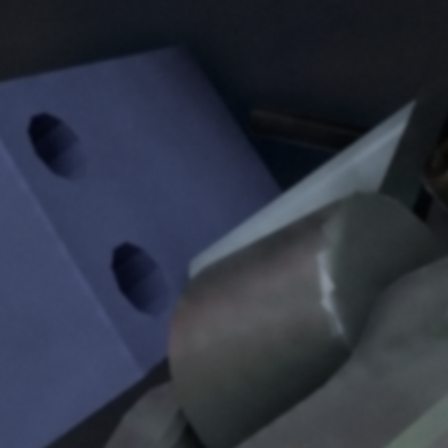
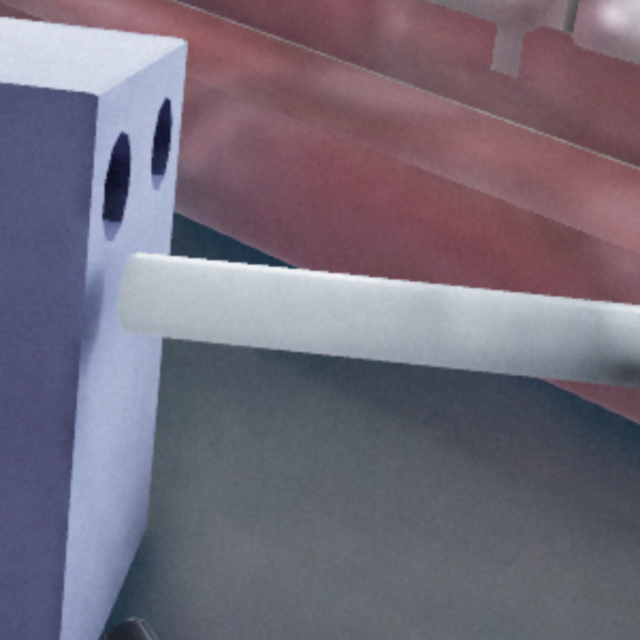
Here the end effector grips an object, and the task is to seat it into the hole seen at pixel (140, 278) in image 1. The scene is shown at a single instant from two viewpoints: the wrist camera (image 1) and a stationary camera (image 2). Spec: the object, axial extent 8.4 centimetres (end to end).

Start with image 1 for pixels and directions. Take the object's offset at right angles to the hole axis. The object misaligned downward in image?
Yes

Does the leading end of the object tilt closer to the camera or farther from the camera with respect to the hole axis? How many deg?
Farther, 0.9 degrees

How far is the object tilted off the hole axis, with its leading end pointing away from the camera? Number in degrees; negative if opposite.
0.9

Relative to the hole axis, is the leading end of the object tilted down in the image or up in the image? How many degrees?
Up, 0.2 degrees

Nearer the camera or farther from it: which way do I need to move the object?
Nearer the camera.

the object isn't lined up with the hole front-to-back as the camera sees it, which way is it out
back, away from the camera
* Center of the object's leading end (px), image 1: (204, 284)
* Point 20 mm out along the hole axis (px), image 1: (275, 180)
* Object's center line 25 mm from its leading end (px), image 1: (367, 168)
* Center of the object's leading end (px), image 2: (125, 291)
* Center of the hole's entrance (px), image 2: (117, 186)
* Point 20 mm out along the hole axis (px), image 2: (361, 215)
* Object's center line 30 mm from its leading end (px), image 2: (505, 332)
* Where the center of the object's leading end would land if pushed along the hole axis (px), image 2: (96, 288)
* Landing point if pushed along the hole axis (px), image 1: (190, 294)
